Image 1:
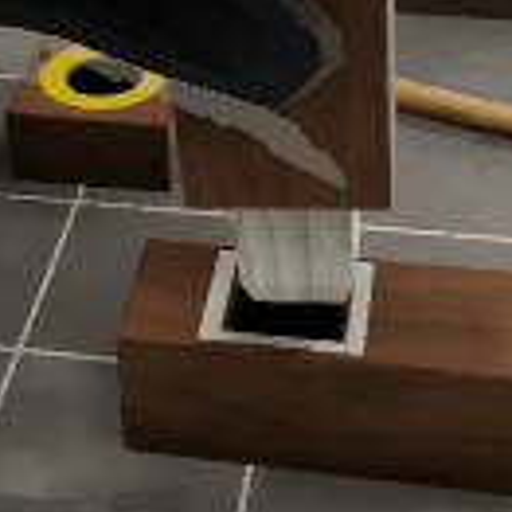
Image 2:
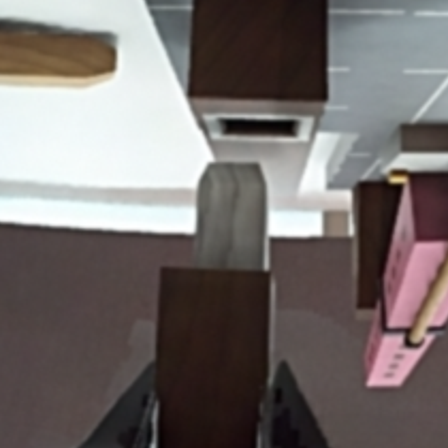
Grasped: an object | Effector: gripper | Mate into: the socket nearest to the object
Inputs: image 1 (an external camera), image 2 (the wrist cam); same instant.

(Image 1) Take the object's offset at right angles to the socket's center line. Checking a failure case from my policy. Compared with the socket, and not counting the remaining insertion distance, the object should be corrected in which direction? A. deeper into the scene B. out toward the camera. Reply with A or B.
A

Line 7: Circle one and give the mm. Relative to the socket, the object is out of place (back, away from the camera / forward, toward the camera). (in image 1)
Forward, toward the camera, 3.5 mm

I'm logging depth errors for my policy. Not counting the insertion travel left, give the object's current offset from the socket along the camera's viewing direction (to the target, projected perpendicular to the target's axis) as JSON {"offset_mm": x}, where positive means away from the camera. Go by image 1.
{"offset_mm": -3.5}

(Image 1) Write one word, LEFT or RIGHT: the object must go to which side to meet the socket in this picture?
LEFT

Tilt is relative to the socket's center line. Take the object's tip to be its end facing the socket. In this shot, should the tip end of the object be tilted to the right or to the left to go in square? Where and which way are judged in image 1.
It should be tilted to the left.

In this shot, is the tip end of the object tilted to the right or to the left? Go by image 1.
It's tilted to the right.
